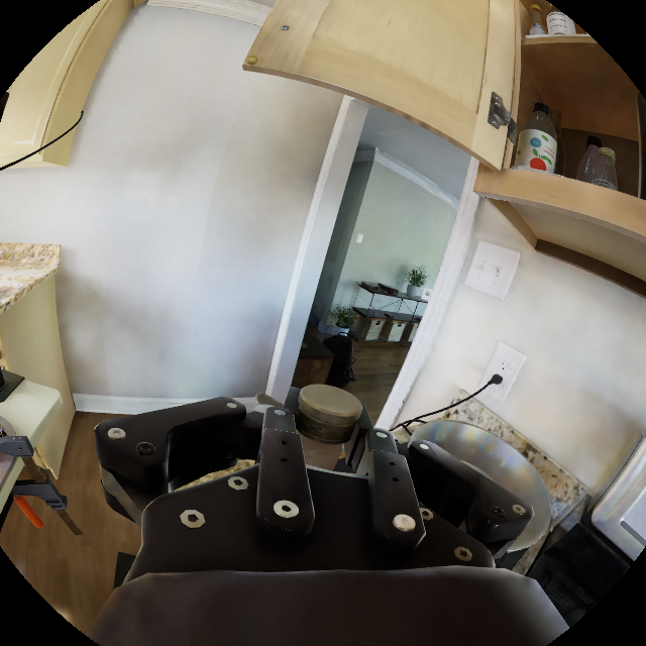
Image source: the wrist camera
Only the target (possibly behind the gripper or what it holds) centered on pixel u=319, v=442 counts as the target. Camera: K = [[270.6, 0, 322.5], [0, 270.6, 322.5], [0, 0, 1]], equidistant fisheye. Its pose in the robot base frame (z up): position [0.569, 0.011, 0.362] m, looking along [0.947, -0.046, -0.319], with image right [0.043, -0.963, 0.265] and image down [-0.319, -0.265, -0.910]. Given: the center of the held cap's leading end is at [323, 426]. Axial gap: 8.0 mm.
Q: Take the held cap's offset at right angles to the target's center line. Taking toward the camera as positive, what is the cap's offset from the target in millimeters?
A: -4 mm

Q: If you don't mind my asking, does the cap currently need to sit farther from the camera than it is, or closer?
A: closer

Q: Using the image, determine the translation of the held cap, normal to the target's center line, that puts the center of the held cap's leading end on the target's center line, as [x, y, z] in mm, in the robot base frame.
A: [-3.8, -0.2, 0.0]

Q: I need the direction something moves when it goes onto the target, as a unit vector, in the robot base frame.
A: [0.00, 0.00, -1.00]

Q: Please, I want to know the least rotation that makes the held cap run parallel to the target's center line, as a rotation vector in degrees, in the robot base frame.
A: [1, -9, 0]

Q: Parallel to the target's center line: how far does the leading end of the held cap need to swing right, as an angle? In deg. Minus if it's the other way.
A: -3

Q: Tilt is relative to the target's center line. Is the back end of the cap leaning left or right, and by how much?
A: Left, 3°

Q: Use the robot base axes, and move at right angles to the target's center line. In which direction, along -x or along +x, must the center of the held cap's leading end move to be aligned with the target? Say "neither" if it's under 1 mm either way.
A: -x

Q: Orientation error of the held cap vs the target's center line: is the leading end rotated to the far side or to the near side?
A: Near side

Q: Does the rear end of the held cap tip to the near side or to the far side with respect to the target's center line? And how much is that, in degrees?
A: 9° to the far side

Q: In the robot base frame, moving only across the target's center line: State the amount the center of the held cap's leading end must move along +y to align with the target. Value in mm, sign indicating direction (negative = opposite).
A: 0

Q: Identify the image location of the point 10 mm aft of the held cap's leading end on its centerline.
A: [328, 409]

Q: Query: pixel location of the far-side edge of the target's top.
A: [324, 428]

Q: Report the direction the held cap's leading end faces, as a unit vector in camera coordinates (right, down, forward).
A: [-0.25, 0.95, 0.16]

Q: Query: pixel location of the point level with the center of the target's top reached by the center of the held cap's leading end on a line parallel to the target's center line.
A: [319, 437]

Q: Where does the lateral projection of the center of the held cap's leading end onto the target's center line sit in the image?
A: [323, 431]
